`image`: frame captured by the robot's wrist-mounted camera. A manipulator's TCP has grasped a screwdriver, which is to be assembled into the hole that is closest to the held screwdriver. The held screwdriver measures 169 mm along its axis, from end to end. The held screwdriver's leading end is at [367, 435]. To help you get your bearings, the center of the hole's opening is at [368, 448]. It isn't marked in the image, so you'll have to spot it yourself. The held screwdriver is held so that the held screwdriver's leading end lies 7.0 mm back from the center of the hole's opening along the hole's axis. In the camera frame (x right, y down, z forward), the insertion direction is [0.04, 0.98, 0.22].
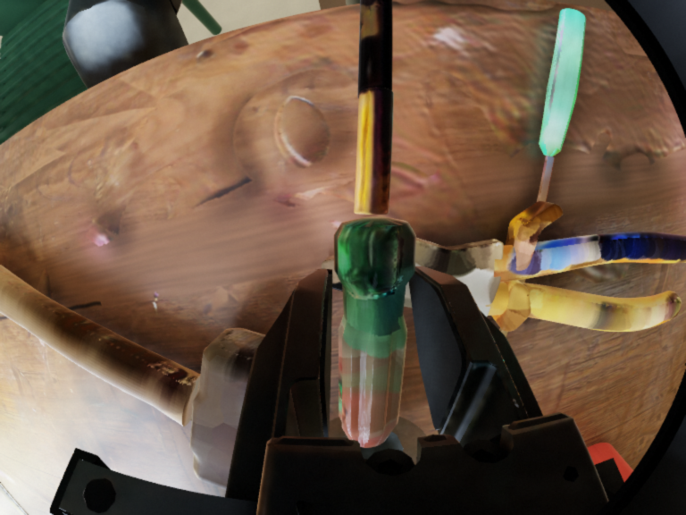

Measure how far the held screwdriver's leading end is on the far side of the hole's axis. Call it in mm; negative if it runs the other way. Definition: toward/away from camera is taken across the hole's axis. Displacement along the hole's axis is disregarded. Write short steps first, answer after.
Leading end at [367, 435], hole at [368, 448]
Gap along the axis ≈ 7.0 mm
Pushed straight in, it lands at [367, 447]
Its miss has a component of 0.9 px away from the camera
Scale that way ≈ 1.67 px/mm
Offset = 0.9 / 1.67 = 0.5 mm
Answer: 0.5
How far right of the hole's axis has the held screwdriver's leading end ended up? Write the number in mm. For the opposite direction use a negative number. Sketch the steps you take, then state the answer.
Leading end at [367, 435], hole at [368, 448]
Gap along the axis ≈ 7.0 mm
Pushed straight in, it lands at [367, 447]
Its miss has a component of 1.3 px left
Scale that way ≈ 2.49 px/mm
Offset = 1.3 / 2.49 = 0.5 mm
Answer: -0.5
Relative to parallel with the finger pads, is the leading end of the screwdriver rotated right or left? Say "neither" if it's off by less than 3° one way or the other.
neither
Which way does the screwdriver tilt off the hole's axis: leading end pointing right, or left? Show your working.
Leading end at [367, 435]
50 mm back along its center line: [374, 321]
If it were straight, that would be at [366, 321]
The difference has a component of 8.3 px right
At about 3.07 px/mm, that's 8.3 / 3.07 = 2.7 mm
Its tail end leans asin(2.7 / 50) = 3° that way, so its leading end points left
Answer: Left
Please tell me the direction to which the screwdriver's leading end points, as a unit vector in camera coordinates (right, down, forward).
[-0.01, 0.97, 0.23]
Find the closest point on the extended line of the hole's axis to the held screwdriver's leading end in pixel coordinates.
[368, 436]
